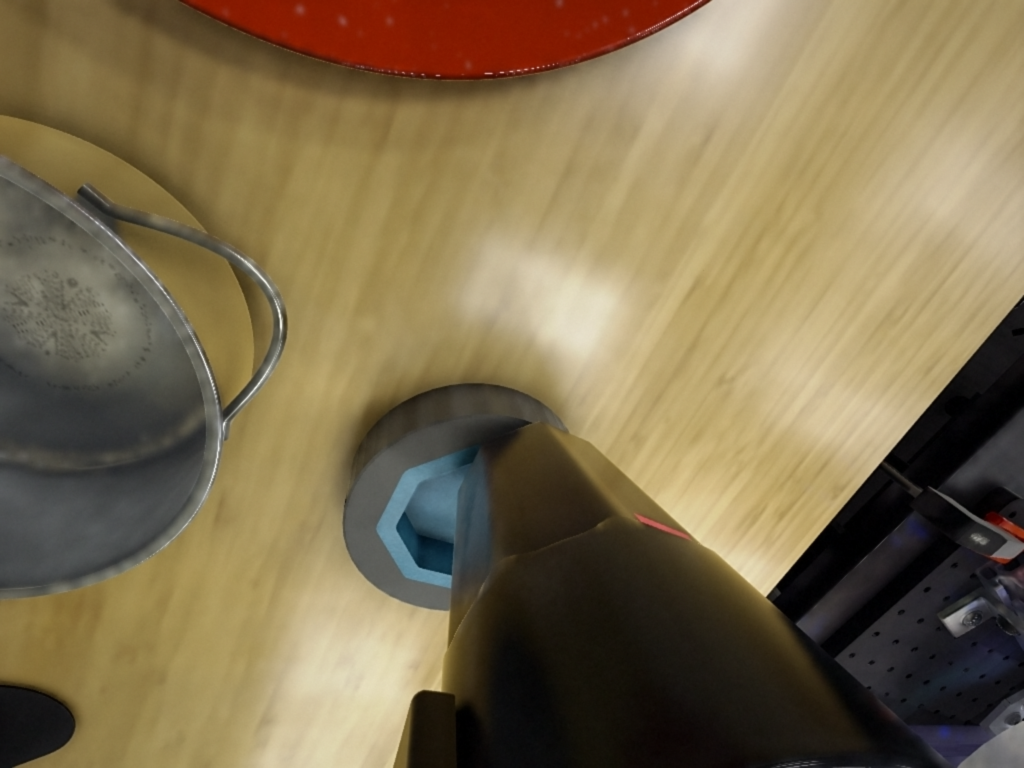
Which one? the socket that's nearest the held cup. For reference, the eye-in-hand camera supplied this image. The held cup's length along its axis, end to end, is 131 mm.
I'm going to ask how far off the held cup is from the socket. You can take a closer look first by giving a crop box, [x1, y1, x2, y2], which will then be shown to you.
[190, 208, 750, 768]
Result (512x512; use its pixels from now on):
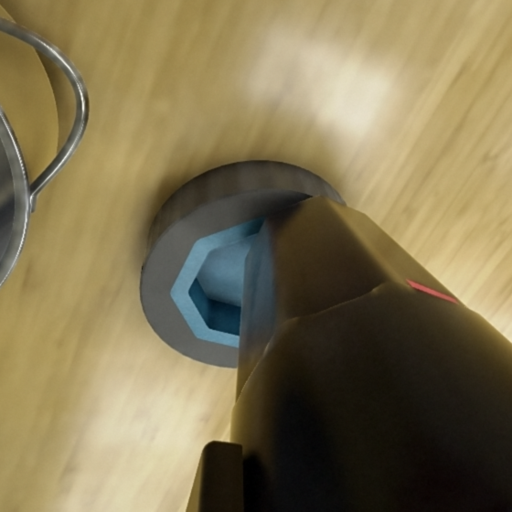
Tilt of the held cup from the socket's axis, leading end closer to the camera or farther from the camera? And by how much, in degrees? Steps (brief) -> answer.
If it were straight, the held cup would be seen about 41° from end-on
It's seen about 30° from end-on
Its tail end leans 41 - 30 = 11° closer to the camera, so its leading end points farther from the camera
So: 11° farther
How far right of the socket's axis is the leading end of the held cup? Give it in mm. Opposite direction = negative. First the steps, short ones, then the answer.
Leading end at x=313, y=258, socket at x=259, y=288
Gap along the axis ≈ 6.8 mm
Pushed straight in, it lands at x=310, y=247
Its miss has a component of 58.5 px right
Scale that way ≈ 2.47 px/mm
Offset = 58.5 / 2.47 = 23.7 mm
So: 23.7
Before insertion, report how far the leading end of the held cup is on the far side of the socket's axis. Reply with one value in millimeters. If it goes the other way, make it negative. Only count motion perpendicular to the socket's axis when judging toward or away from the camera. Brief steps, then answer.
Leading end at x=313, y=258, socket at x=259, y=288
Gap along the axis ≈ 6.8 mm
Pushed straight in, it lands at x=310, y=247
Its miss has a component of 27.9 px closer to the camera
Scale that way ≈ 1.91 px/mm
Offset = 27.9 / 1.91 = 14.6 mm
So: -14.6
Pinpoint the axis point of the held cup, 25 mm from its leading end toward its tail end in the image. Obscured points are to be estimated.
x=327, y=293
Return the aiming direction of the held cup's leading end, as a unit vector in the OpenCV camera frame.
[-0.16, -0.28, 0.95]
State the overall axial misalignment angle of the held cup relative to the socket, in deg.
11
